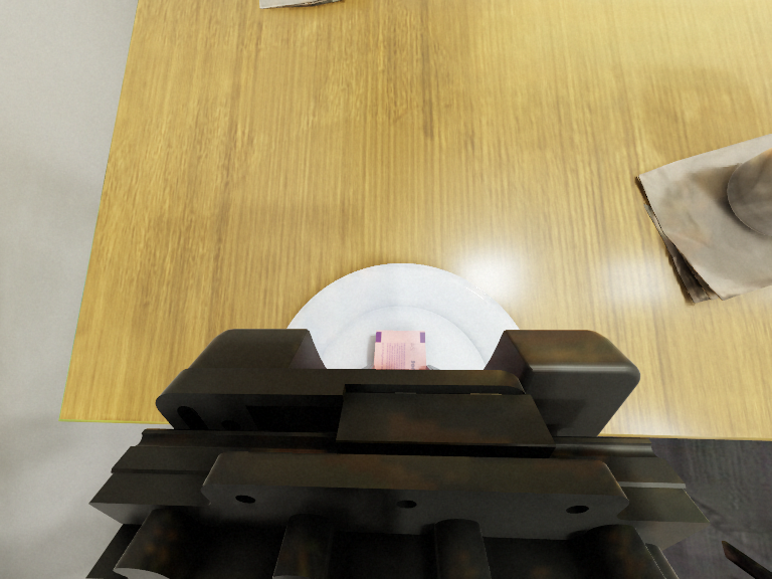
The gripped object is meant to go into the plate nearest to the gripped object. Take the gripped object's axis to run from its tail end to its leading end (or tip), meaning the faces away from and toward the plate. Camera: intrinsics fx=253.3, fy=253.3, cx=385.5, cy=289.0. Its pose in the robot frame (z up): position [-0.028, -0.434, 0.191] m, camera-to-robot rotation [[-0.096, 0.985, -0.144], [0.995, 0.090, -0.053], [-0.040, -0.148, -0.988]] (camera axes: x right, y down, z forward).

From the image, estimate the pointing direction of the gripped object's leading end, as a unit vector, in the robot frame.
[0.14, 0.02, -0.99]
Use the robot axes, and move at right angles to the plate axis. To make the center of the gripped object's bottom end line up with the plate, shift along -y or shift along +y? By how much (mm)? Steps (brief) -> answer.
Move right ≈ 0.9 mm, along [-0.10, 1.00, 0.00]
Move toward the bottom of the picture ≈ 15.4 mm, along [1.00, 0.10, 0.00]
y: 0.9 × 1.0 + 15.4 × 0.1 = 2.4 mm
Answer: 2.4 mm +y
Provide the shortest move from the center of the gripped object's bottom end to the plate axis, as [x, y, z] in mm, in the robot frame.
[15.2, 2.4, 0.0]
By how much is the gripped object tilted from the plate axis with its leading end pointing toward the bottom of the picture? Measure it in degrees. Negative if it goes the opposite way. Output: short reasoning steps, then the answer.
Leading end at (400, 378)
10 mm back along its center line: (400, 379)
If it were straight, that would be at (400, 381)
The difference has a component of 2.5 px toward the top of the picture
At about 1.73 px/mm, that's 2.5 / 1.73 = 1.4 mm
Its tail end leans asin(1.4 / 10) = 8° that way, so its leading end points toward the bottom of the picture
Answer: 8
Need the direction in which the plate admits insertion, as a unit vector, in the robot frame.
[0.00, 0.00, -1.00]
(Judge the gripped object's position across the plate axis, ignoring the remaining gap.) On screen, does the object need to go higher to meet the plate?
No
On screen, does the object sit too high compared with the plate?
Yes
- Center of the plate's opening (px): (401, 399)
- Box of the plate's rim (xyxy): [277, 275, 528, 542]
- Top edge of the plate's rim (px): (400, 275)
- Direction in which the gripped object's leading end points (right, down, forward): [0.04, 0.29, 0.96]
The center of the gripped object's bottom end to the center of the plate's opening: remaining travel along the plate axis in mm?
Hard to tell when looking along the axis: probably 8 to 28 mm. A look from the side would settle it.
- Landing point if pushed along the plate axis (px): (400, 375)
